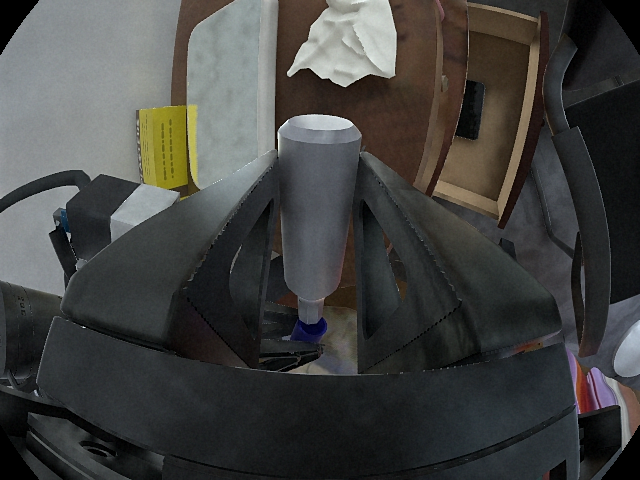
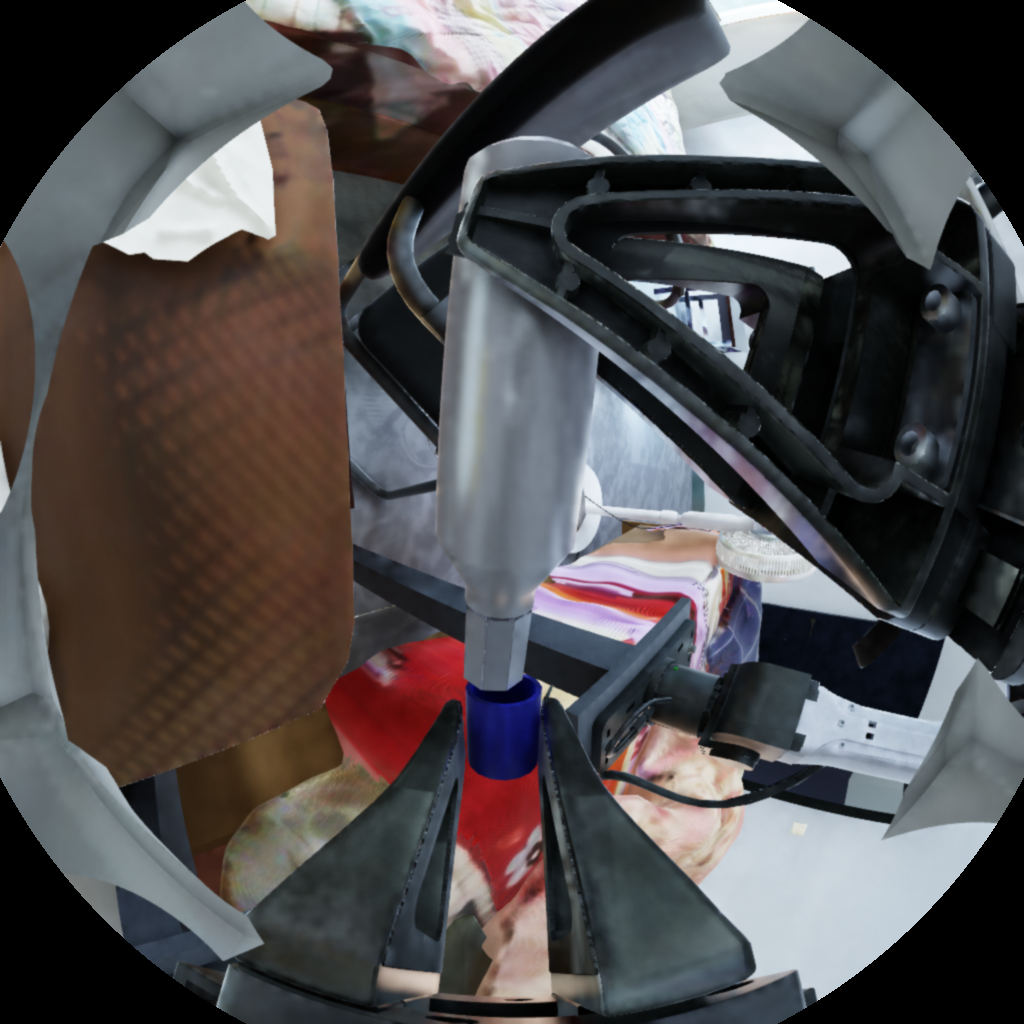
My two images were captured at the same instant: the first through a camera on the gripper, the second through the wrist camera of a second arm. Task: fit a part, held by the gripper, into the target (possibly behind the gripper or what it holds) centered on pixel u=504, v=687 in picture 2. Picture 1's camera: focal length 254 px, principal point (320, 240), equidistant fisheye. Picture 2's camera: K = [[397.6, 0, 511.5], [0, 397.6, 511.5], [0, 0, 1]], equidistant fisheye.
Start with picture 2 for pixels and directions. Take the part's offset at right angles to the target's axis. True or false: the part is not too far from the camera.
True
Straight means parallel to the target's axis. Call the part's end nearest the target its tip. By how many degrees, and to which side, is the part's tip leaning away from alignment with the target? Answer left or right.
3.7 degrees, left
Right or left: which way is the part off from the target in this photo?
It's off to the left.
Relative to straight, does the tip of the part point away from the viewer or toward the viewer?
away
